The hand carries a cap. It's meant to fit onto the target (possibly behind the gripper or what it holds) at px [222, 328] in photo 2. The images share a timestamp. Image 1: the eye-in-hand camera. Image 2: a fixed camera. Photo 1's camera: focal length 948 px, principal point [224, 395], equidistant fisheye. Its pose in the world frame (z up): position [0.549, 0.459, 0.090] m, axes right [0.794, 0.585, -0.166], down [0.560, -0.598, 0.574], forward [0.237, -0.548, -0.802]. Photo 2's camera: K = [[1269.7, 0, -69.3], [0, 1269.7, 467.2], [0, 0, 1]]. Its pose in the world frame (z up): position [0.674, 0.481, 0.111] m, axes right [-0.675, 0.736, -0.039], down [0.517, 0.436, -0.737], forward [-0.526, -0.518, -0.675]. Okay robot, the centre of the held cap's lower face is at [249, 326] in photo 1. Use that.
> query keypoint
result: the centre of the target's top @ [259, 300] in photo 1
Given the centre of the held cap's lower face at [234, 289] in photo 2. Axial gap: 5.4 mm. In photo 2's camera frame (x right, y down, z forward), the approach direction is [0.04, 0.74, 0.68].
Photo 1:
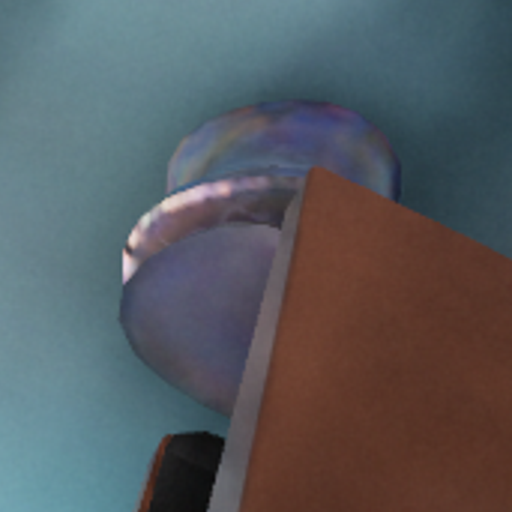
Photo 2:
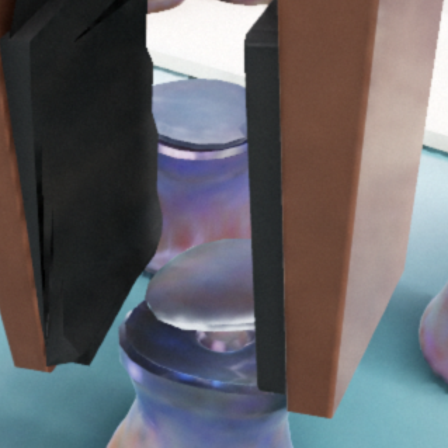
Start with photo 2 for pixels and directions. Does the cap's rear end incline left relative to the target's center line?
Yes
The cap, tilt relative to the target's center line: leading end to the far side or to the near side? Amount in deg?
Near side, 5 deg
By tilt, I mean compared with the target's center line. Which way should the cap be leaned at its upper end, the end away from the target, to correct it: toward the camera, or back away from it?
Toward the camera
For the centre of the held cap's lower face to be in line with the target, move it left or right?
Left
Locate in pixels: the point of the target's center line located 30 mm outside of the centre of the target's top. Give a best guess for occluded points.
[257, 86]
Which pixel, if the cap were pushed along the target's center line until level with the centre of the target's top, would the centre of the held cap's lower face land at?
[229, 328]
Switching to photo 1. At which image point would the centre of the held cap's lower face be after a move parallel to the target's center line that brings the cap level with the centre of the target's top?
[259, 292]
